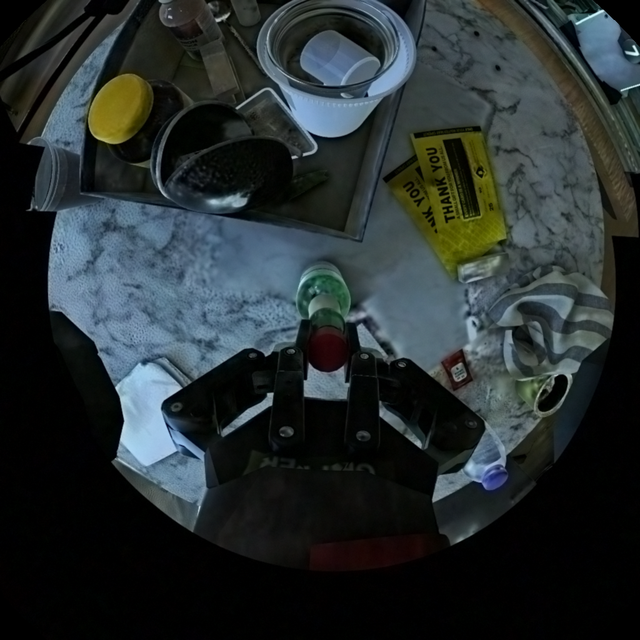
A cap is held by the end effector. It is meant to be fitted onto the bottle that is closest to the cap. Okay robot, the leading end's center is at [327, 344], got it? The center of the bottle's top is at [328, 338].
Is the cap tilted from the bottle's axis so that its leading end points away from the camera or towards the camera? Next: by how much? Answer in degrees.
4° away
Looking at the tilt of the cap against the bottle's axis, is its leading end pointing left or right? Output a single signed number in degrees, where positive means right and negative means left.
3
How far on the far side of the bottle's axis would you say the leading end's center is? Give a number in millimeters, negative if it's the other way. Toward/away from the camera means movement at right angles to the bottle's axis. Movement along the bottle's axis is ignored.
3
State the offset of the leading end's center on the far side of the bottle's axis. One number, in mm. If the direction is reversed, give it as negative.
3
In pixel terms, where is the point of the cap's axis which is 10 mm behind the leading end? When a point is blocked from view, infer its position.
[327, 350]
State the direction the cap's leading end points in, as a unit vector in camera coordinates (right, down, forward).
[0.04, -0.26, 0.96]
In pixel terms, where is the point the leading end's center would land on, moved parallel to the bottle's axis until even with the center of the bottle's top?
[327, 343]
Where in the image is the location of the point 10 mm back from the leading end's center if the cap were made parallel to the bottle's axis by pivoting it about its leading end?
[328, 351]
